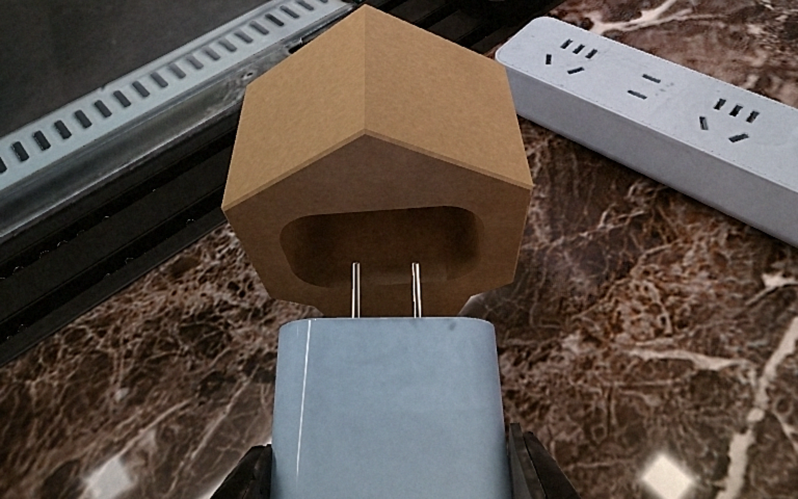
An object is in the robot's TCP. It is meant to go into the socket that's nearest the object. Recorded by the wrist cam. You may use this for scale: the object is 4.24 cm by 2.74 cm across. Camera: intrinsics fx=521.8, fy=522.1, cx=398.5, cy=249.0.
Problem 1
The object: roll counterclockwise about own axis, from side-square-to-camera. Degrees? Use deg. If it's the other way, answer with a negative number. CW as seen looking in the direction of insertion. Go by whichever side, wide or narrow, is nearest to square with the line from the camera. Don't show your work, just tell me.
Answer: -3
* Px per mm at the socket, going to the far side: 2.6
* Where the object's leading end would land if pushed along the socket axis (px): (385, 255)
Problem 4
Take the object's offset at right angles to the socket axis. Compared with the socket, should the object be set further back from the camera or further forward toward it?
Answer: Further forward
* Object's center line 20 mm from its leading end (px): (387, 355)
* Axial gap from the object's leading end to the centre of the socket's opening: 2.5 mm
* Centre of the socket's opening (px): (383, 251)
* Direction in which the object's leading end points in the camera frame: [-0.03, -0.91, 0.41]
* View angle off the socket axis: 55 degrees
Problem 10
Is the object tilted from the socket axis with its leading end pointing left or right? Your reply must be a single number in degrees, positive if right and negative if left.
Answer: 0
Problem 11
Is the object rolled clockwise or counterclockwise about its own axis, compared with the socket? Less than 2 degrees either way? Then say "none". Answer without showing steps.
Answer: Clockwise
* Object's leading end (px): (385, 264)
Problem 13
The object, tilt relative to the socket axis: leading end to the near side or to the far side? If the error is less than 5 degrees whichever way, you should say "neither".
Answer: Near side
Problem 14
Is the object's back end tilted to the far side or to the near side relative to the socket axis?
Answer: Far side
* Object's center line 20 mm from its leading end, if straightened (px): (387, 349)
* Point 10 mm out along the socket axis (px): (384, 290)
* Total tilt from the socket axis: 11 degrees
